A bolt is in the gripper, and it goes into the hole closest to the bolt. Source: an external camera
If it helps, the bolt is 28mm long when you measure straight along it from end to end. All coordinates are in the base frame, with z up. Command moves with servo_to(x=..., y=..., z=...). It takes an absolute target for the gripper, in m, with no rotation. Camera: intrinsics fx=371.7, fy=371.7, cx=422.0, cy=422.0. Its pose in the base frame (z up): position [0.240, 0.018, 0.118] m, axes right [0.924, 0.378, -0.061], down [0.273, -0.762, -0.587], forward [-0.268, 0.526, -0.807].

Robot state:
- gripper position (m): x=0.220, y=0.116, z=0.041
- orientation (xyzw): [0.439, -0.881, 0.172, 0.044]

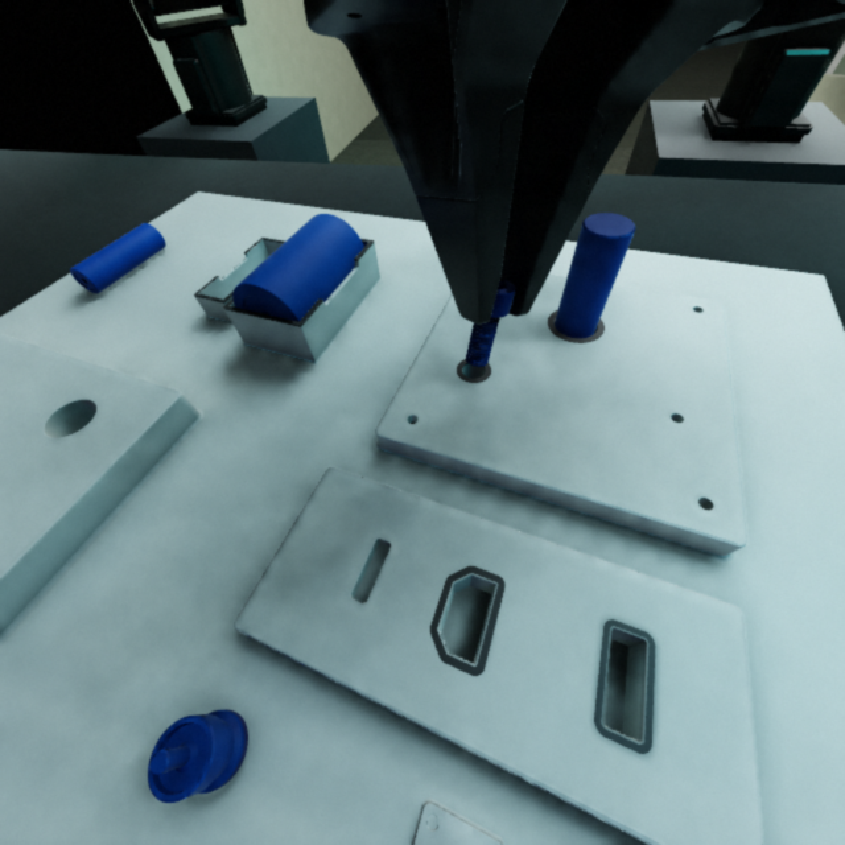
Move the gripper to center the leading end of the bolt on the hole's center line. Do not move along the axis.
servo_to(x=0.219, y=0.118, z=0.041)
